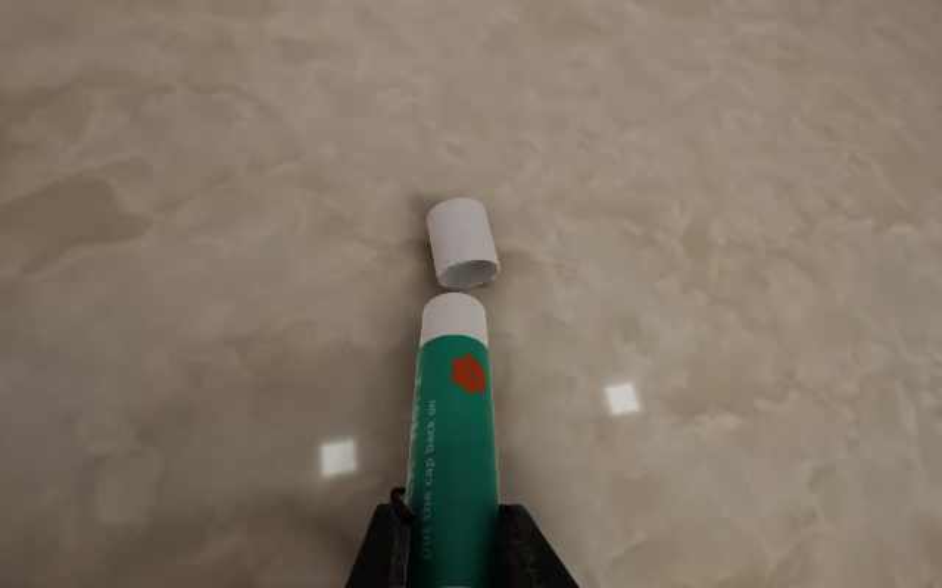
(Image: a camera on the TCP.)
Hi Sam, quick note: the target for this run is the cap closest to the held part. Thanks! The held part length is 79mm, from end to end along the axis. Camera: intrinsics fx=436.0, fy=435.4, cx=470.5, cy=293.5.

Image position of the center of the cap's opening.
[468, 274]

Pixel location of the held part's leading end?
[454, 314]

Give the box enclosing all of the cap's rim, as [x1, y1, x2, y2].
[438, 260, 498, 287]

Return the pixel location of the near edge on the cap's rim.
[466, 261]

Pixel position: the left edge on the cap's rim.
[439, 280]

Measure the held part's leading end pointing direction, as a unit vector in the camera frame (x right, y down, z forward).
[-0.02, -0.69, 0.72]

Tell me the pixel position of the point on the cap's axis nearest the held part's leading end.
[477, 313]

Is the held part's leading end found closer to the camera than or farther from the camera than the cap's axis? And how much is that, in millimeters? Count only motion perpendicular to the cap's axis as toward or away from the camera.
Closer, 3.2 mm

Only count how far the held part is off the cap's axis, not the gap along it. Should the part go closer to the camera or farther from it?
Farther

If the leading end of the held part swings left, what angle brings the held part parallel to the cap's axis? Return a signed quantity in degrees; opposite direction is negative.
8

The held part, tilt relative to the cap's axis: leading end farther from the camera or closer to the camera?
Farther

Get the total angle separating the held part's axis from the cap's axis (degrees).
26°
